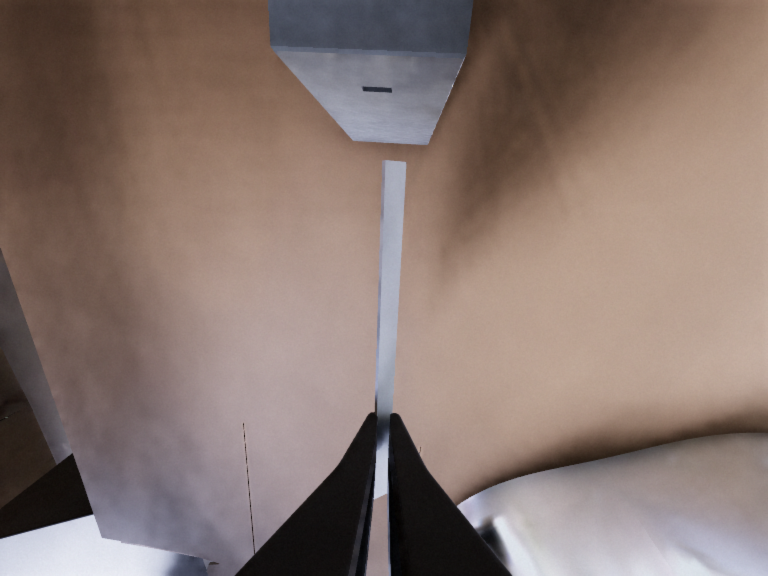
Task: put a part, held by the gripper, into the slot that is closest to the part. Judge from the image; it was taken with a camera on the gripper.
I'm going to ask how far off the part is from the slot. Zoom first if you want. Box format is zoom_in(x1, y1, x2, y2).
zoom_in(300, 50, 540, 290)
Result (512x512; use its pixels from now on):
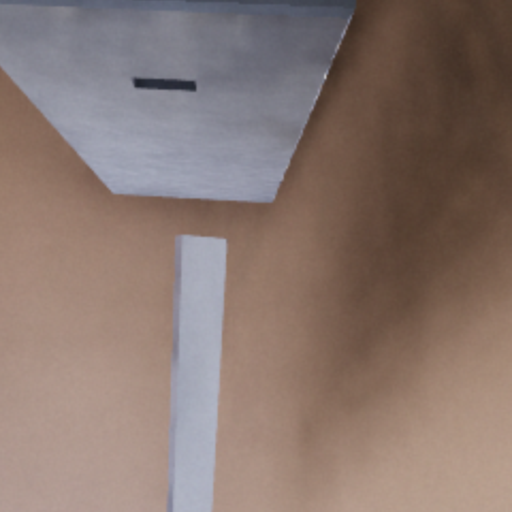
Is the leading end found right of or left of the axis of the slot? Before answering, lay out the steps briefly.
Leading end at x=201, y=237, slot at x=164, y=84
Gap along the axis ≈ 15.6 mm
Pushed straight in, it lands at x=211, y=86
Its miss has a component of 47.5 px right
Scale that way ≈ 8.9 px/mm
Offset = 47.5 / 8.9 = 5.3 mm
=> Right
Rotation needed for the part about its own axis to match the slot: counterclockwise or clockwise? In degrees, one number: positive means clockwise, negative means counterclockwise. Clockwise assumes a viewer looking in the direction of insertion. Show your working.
Across its leading end, its midline runs from x=178, y=235 to x=223, y=239
Matched to the slot, that would run from x=176, y=236 to x=226, y=238
So it's rolled about 29° clockwise
=> -29
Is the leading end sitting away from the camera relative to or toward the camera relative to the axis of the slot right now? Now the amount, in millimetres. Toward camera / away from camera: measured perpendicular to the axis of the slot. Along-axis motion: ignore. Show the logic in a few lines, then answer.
Leading end at x=201, y=237, slot at x=164, y=84
Gap along the axis ≈ 15.6 mm
Pushed straight in, it lands at x=211, y=86
Its miss has a component of 2.1 px toward the camera
Scale that way ≈ 3.29 px/mm
Offset = 2.1 / 3.29 = 0.6 mm
=> 0.6 mm toward
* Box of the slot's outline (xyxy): [130, 77, 196, 91]
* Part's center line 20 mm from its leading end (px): x=194, y=404
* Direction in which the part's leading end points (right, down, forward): [0.04, -0.95, -0.32]
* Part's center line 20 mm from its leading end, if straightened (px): x=190, y=404
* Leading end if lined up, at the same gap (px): x=157, y=235
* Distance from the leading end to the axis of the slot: 5.4 mm
